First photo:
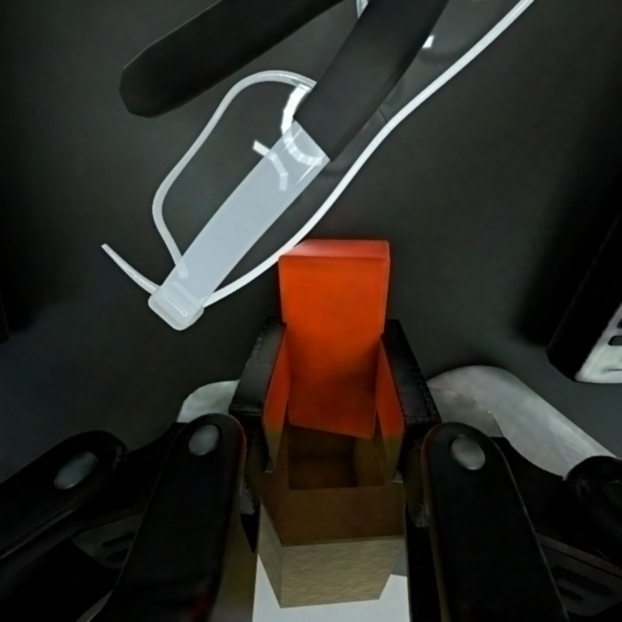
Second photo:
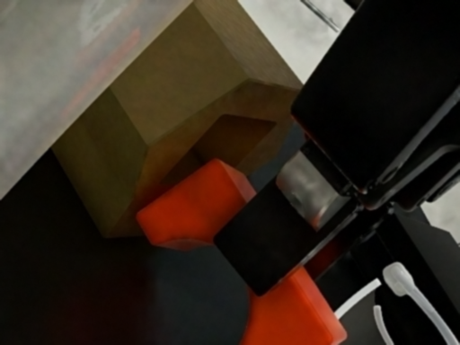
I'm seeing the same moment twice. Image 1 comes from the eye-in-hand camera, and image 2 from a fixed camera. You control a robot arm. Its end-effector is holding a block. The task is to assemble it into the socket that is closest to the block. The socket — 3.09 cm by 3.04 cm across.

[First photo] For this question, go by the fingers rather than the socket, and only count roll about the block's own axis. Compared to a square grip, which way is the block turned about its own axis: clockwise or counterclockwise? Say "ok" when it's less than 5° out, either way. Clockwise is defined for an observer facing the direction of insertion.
Clockwise

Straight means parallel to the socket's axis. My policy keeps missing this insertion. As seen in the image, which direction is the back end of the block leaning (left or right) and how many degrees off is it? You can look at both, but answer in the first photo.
Left, 5.8 degrees

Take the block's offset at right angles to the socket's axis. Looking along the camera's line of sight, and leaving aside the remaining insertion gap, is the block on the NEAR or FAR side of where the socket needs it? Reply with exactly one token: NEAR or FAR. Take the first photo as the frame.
FAR

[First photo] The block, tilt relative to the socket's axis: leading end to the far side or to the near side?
Near side

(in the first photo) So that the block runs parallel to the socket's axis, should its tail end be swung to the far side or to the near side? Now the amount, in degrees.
Near side, 3.1°

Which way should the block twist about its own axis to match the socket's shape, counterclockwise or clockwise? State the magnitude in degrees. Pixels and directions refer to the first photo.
Counterclockwise, 18.9°

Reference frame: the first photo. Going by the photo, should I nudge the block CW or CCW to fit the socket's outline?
Nudge it 18.9° CCW.

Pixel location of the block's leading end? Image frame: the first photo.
(336, 403)

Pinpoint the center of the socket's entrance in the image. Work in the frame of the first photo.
(330, 442)

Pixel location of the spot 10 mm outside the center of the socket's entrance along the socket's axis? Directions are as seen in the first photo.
(333, 422)

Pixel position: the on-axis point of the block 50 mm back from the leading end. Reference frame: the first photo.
(338, 281)

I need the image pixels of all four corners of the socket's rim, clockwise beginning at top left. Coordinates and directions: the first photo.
(287, 408), (361, 407), (386, 485), (288, 490)

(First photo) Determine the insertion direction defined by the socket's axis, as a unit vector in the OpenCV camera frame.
[-0.07, 0.88, 0.46]

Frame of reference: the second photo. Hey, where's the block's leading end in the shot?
(190, 192)

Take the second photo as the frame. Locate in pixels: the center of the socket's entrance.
(219, 152)

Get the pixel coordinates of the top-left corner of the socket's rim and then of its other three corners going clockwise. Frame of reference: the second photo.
(222, 113), (278, 122), (217, 185), (157, 184)

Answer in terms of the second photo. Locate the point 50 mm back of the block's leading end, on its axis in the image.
(277, 333)

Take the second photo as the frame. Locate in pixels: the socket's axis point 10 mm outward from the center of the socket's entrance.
(237, 177)

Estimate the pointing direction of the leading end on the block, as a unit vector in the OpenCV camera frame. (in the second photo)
[-0.52, -0.81, 0.29]

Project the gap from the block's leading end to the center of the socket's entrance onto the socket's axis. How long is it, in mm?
4.1 mm

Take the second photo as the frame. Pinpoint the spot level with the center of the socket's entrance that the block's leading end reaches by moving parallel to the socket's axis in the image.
(183, 181)

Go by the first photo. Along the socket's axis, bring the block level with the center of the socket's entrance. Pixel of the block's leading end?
(335, 410)

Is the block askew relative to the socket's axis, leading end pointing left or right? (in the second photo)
Right
